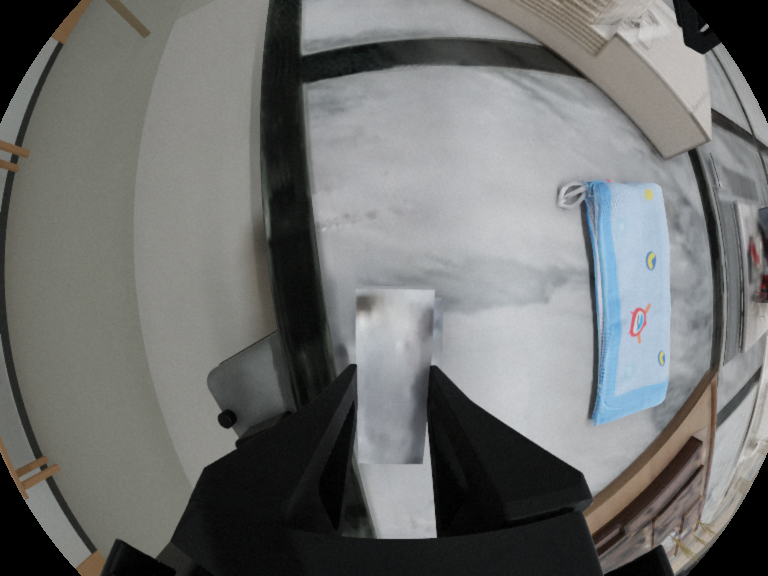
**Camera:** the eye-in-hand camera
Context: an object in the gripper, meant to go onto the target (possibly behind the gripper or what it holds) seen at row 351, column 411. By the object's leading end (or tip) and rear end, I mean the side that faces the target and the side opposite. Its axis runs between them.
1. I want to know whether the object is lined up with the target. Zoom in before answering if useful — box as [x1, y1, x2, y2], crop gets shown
[210, 260, 500, 550]
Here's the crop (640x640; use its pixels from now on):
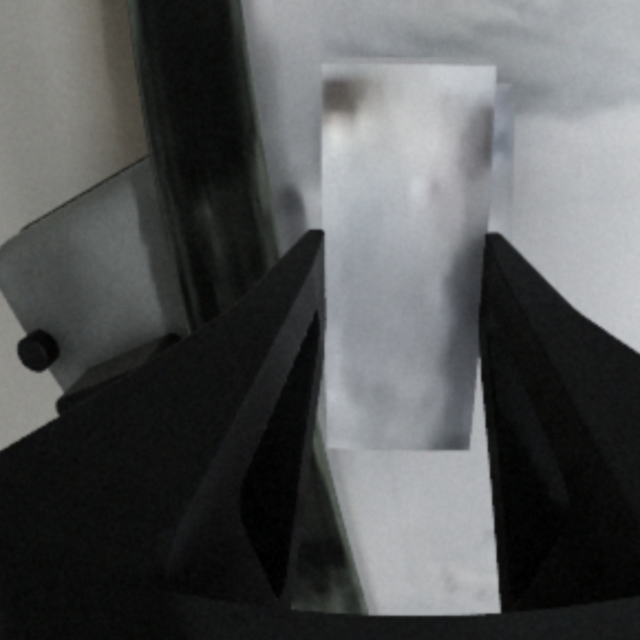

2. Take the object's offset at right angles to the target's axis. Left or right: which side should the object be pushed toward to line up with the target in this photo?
right

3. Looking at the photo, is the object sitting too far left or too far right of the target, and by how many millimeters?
Too far left, 14.6 mm
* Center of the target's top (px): (445, 202)
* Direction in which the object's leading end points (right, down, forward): [0.02, -0.10, 0.99]
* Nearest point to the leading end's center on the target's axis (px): (476, 300)

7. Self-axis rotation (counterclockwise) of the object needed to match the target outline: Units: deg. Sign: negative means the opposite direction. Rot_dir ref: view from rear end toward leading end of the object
1.2

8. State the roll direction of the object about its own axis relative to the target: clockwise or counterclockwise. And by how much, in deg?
1.2 degrees clockwise

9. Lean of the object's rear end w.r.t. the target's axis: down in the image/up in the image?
Down

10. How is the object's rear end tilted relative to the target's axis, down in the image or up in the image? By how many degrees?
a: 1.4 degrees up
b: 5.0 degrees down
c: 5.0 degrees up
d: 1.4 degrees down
b
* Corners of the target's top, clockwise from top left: (374, 85), (516, 84), (509, 308), (376, 311)
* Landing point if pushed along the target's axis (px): (401, 176)

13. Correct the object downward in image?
Yes

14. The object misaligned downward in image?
No
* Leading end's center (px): (403, 259)
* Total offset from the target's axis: 17.2 mm
